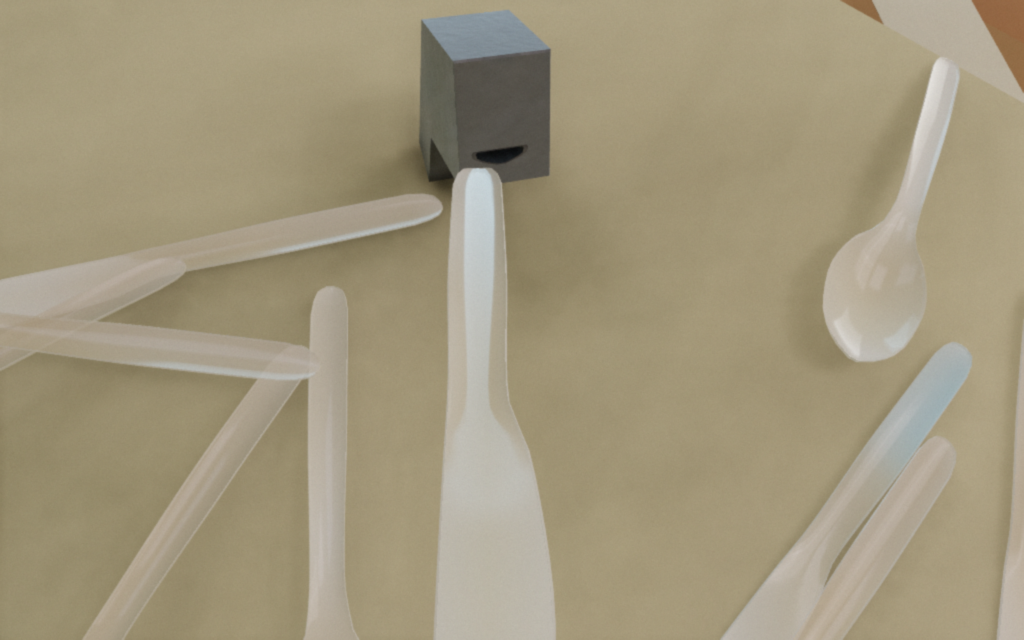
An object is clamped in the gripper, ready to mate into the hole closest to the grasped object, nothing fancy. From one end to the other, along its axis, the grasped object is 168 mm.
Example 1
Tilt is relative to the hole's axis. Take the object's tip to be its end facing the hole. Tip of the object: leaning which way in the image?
Right
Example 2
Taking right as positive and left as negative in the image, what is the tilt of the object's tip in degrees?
15°
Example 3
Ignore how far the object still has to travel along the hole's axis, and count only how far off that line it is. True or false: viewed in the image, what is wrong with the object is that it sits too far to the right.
False
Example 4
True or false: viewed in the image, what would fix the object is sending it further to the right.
True
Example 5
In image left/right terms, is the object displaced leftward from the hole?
Yes
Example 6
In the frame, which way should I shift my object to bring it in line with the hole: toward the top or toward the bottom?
bottom
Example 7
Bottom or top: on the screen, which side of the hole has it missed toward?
top
